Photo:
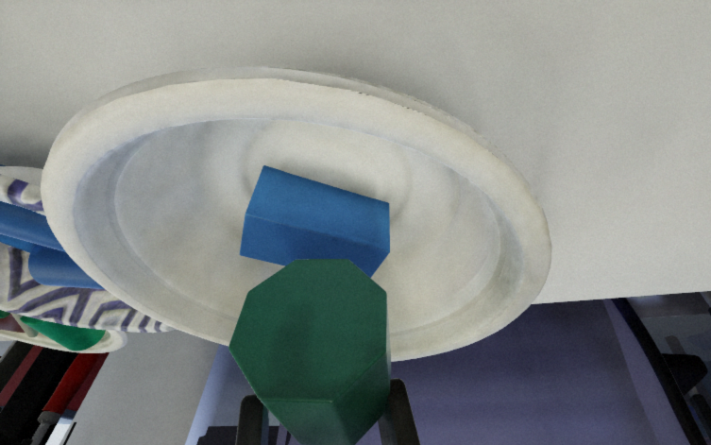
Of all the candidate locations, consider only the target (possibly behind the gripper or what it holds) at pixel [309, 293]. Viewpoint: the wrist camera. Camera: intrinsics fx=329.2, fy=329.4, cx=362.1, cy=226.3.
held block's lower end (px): (332, 295)
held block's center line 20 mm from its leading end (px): (323, 354)
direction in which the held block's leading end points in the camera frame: [0.06, -0.71, 0.70]
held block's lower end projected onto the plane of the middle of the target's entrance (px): (333, 287)

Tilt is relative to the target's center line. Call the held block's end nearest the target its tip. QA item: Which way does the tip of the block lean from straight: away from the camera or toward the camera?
The tip leans 5° away from the camera.

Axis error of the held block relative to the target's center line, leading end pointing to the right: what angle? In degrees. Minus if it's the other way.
1

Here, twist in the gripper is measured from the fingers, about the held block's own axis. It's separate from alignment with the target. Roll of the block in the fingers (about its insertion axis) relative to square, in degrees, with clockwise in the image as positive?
-12°

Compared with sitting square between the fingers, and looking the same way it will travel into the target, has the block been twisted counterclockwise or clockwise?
counterclockwise

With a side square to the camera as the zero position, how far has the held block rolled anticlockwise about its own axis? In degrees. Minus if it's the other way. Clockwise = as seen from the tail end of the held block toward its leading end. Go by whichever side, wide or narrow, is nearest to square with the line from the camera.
13

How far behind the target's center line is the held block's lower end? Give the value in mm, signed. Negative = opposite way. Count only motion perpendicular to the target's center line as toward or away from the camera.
-7

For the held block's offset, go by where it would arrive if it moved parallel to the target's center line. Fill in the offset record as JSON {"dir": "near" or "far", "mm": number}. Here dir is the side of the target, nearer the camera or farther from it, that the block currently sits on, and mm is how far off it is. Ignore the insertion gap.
{"dir": "near", "mm": 7}
